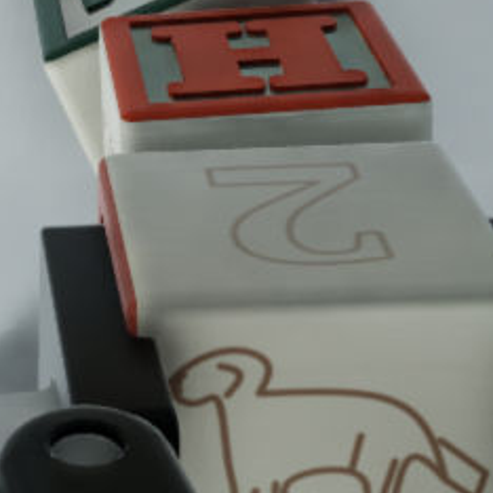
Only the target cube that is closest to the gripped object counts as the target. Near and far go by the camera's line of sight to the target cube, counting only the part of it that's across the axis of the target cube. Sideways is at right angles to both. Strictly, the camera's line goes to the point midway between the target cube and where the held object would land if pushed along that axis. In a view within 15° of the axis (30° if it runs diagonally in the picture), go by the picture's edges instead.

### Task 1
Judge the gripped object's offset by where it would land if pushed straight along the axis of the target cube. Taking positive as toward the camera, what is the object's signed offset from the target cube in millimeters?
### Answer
+2 mm
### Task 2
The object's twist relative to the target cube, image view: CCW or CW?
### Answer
CW
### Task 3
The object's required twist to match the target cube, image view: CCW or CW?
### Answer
CCW
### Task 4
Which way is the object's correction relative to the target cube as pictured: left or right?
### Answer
Right
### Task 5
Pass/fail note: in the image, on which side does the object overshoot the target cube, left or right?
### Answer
Left
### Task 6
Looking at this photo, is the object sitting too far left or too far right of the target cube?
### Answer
It's sitting too far left.
